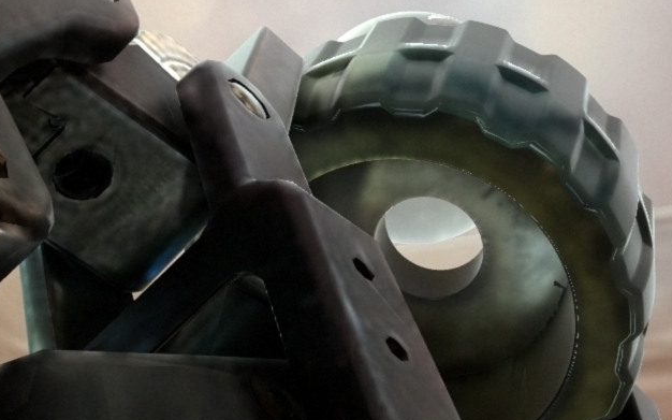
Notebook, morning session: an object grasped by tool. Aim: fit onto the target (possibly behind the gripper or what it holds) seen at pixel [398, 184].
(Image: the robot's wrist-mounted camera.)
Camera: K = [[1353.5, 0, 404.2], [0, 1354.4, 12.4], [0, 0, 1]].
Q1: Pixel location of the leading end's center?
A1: [437, 218]
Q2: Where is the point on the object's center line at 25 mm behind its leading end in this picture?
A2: [410, 300]
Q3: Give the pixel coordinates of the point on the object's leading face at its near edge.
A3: [489, 21]
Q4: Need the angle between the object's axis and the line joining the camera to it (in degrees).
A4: 25°
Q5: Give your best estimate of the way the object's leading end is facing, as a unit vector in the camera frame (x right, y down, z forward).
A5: [0.16, -0.26, 0.95]
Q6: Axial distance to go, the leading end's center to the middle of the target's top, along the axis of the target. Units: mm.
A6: 5.8 mm
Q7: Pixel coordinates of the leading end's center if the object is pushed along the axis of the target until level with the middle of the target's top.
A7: [442, 198]
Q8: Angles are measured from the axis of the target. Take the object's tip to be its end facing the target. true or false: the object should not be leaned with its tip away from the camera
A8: true
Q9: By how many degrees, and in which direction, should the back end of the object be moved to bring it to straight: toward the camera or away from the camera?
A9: 7°, away from the camera
